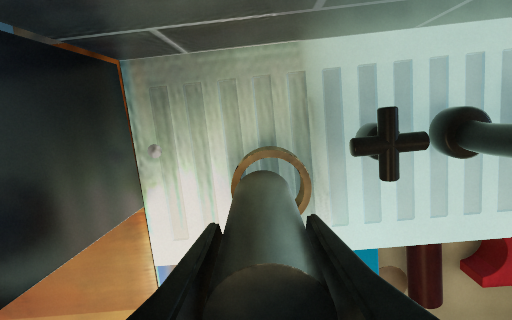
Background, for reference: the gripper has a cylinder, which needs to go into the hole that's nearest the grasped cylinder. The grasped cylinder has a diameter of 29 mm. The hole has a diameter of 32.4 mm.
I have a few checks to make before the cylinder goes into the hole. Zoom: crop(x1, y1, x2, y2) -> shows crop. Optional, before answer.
crop(120, 100, 340, 320)
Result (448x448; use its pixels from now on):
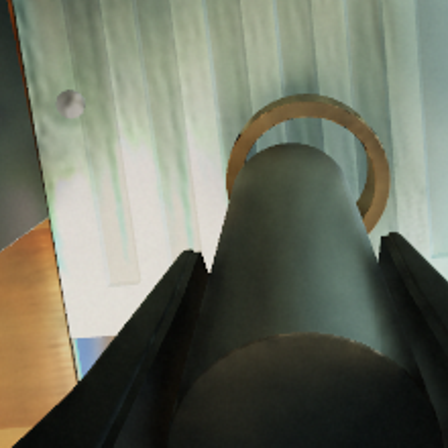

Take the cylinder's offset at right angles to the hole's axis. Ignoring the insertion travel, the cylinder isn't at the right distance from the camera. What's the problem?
It's too far from the camera.

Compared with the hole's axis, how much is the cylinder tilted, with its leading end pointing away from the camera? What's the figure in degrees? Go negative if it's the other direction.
-1

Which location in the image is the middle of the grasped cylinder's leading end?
[290, 200]

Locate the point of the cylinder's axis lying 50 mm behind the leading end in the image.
[295, 293]

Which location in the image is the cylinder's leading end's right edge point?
[350, 197]

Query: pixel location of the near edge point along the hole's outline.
[304, 117]

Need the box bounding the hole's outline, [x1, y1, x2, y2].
[241, 117, 373, 245]

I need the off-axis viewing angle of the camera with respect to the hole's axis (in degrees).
16 degrees

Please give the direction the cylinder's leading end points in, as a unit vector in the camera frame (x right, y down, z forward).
[0.01, -0.18, 0.98]

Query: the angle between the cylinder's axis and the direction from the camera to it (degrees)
18 degrees

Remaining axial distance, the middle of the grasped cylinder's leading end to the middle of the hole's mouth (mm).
1.9 mm

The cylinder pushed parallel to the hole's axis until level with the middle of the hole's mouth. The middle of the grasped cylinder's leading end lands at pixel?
[290, 198]

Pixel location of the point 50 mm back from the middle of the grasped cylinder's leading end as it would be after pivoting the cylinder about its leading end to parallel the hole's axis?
[291, 290]
